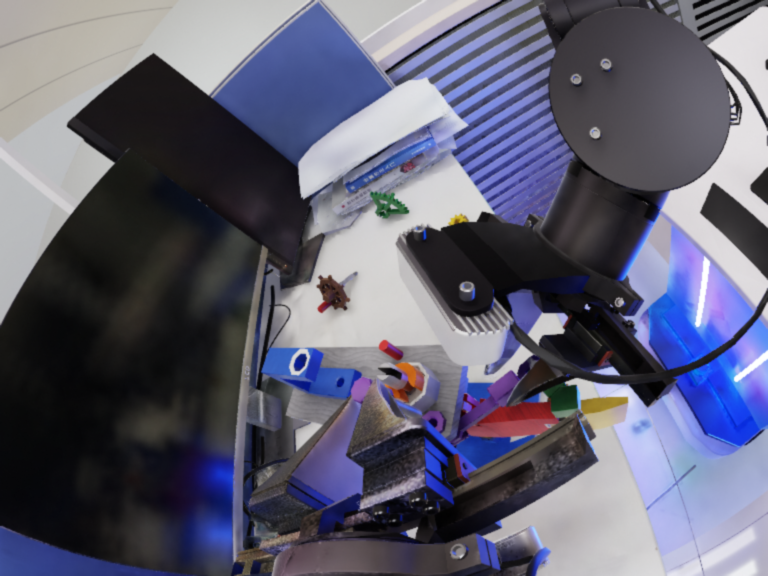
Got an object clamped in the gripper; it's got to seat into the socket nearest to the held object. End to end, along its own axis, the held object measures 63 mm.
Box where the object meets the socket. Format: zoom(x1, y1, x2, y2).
zoom(370, 360, 470, 460)
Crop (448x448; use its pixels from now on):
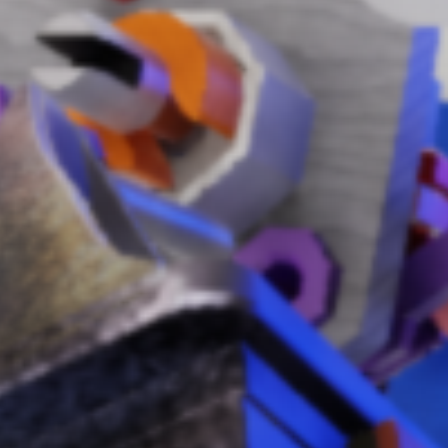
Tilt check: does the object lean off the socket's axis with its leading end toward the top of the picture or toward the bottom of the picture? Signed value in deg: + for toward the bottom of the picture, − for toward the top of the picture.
-1
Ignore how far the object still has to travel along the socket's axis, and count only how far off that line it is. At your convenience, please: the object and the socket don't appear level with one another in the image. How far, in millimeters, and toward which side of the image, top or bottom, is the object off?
Toward the top, 1.6 mm
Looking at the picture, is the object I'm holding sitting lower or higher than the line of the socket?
higher
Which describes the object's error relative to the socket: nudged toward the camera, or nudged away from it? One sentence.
It's nudged away from the camera.
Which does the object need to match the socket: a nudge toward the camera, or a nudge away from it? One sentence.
It needs a nudge toward the camera.
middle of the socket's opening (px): (276, 282)
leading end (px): (222, 248)
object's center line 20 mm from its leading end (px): (151, 217)
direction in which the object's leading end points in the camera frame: [0.57, 0.49, 0.66]
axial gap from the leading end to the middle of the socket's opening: 15.9 mm
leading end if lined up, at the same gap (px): (225, 260)
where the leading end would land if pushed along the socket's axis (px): (274, 270)
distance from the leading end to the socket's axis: 2.1 mm
